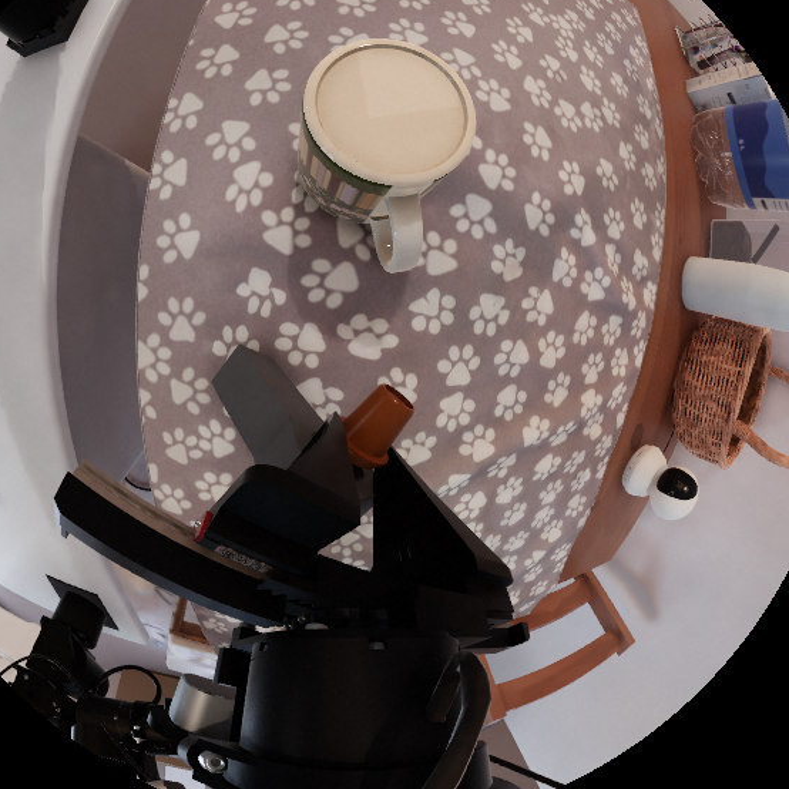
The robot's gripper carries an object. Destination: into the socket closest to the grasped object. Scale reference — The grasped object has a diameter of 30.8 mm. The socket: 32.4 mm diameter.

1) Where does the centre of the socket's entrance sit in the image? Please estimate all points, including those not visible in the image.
(338, 455)

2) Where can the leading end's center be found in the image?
(353, 449)

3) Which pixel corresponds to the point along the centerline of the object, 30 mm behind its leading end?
(395, 400)

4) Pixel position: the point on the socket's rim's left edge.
(313, 432)

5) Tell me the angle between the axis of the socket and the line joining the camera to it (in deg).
70°

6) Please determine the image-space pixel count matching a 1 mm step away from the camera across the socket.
0.7

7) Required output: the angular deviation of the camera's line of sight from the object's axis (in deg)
67°

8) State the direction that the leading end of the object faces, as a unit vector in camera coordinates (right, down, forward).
[-0.61, 0.78, 0.16]

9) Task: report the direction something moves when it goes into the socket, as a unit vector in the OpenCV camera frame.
[-0.65, 0.76, 0.07]

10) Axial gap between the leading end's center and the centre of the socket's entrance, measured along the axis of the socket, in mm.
9 mm

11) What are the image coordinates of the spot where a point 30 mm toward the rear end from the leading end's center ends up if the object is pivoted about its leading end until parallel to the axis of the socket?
(397, 401)

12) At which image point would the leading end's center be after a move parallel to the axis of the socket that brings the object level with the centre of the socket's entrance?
(341, 461)

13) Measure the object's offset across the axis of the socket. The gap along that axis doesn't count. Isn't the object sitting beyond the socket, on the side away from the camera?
No

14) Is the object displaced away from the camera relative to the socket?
No

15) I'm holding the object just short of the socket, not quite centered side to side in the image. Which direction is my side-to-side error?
Rightward.

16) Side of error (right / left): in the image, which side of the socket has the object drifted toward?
Right

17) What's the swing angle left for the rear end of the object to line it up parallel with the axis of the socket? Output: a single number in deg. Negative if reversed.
-1

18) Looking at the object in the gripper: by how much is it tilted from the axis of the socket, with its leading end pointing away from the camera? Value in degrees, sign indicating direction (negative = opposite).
+6

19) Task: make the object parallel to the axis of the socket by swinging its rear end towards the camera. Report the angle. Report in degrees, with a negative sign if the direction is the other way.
-6

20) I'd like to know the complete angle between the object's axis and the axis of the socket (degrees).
6°
